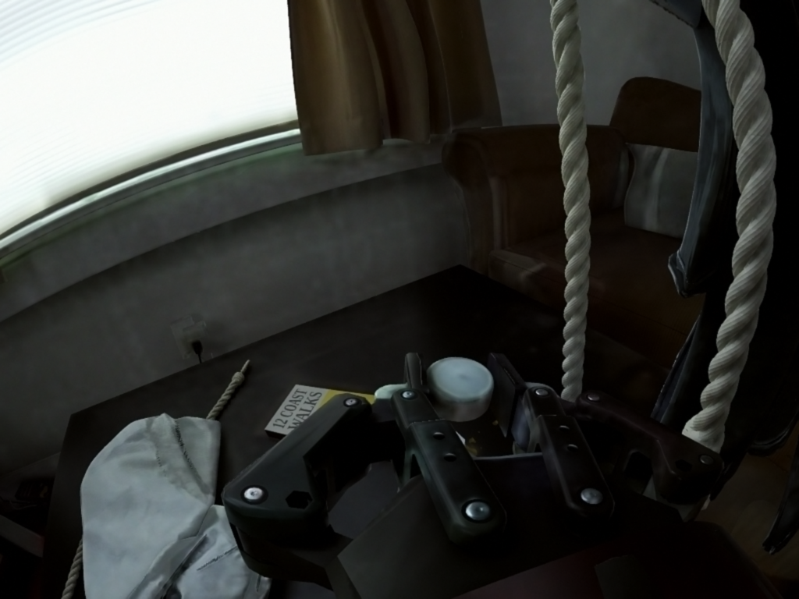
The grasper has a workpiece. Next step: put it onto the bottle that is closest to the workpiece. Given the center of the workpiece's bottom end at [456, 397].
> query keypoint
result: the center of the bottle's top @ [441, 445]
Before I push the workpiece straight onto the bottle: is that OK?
Not yet. Tilt the workpiece's upper end 9° left, pivoting on its bottom. Shift the workpiece 8.6 mm left and 1.6 mm to the far side. Then guide it straight on.
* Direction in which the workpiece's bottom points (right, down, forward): [-0.03, 0.87, 0.49]
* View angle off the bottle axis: 39°
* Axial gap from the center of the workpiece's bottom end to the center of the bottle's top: 34.8 mm
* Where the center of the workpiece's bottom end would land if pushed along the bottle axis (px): [458, 446]
